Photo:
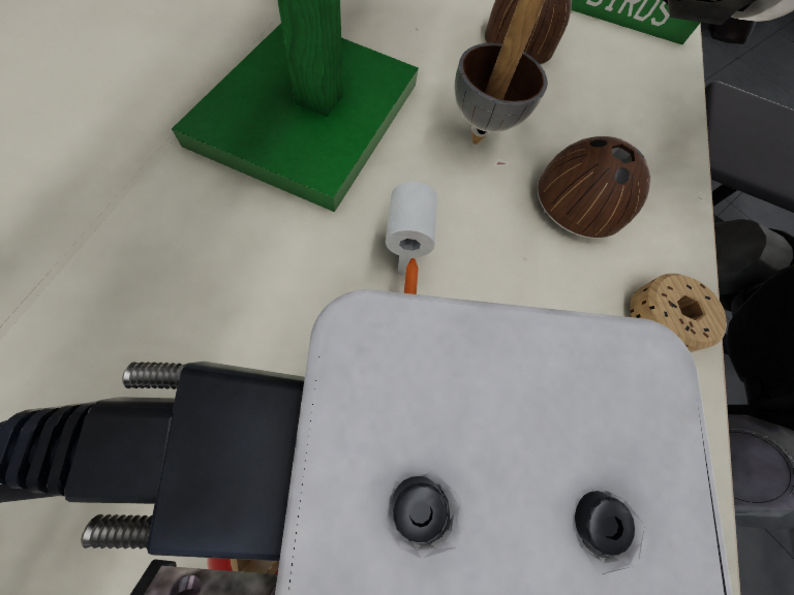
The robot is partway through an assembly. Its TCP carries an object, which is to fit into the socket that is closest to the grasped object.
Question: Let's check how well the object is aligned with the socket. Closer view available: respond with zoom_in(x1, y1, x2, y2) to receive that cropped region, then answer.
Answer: zoom_in(360, 230, 470, 340)
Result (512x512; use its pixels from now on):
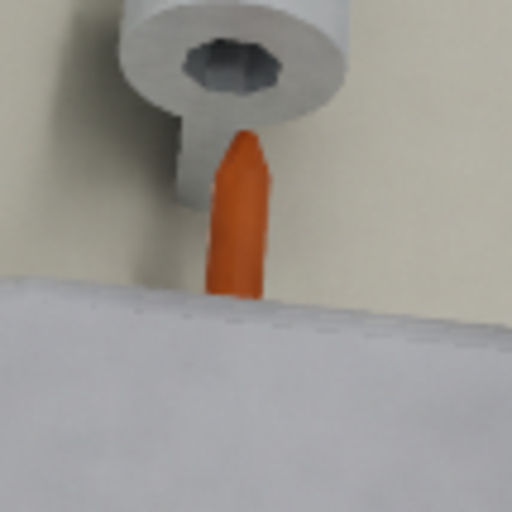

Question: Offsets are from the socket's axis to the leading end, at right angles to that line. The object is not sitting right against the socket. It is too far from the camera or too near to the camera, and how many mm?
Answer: Too far from the camera, by 1.8 mm.

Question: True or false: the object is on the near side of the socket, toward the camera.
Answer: False

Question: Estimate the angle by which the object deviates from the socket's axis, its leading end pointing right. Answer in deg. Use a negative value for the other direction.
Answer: 0

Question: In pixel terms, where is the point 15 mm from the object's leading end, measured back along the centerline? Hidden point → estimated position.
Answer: [236, 250]

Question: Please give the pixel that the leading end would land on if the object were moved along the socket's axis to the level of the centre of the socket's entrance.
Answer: [250, 77]

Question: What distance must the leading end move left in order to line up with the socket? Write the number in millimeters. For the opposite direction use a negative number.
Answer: +2.3

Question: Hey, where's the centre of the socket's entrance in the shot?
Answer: [232, 67]

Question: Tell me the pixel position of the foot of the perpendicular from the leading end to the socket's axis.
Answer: [226, 126]

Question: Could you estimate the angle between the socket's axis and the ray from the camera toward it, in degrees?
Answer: 57 deg

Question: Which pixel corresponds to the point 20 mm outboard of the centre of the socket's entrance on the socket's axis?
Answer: [218, 217]

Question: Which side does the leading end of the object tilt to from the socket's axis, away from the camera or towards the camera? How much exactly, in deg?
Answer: 0 deg
